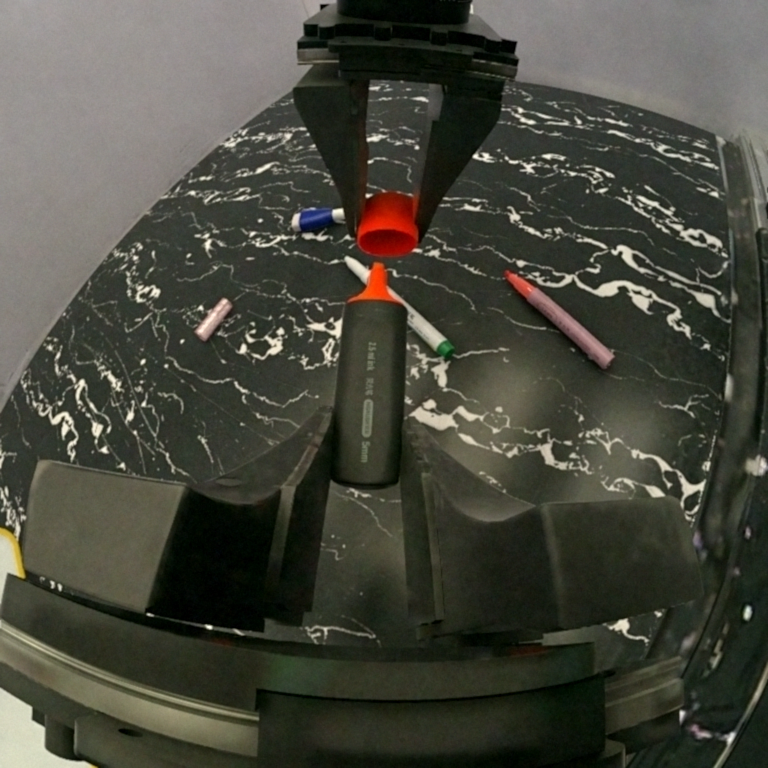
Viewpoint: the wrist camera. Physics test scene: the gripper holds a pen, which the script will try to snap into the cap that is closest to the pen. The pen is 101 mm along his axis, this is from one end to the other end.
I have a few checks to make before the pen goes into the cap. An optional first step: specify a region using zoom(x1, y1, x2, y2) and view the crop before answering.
zoom(310, 190, 450, 330)
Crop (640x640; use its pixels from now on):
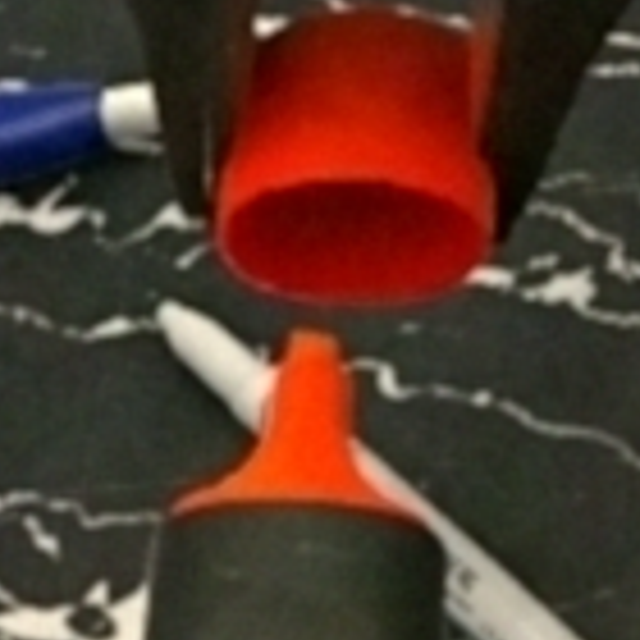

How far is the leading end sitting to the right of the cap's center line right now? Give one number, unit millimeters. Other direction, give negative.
-3.2

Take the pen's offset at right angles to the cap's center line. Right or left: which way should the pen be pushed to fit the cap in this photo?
It should be pushed to the right.

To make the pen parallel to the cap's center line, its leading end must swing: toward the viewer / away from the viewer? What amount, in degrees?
5° away

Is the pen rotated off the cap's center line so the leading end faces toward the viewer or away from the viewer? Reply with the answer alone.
toward

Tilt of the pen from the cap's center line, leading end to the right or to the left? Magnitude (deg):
0°

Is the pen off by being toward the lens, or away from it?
Away from the lens, 10.1 mm.

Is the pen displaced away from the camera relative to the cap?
Yes

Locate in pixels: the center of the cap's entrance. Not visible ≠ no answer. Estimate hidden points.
(354, 241)

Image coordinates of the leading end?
(314, 332)

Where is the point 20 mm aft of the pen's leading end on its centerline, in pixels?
(303, 488)

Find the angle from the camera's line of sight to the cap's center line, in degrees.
40

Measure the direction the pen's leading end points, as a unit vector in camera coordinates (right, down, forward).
[0.05, -0.91, 0.42]

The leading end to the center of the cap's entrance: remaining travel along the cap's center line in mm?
2.9 mm

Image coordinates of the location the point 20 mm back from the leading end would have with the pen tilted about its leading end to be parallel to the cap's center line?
(302, 477)

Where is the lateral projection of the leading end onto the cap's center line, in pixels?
(353, 261)

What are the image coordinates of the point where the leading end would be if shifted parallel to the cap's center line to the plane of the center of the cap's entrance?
(316, 313)

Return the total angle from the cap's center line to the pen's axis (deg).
5
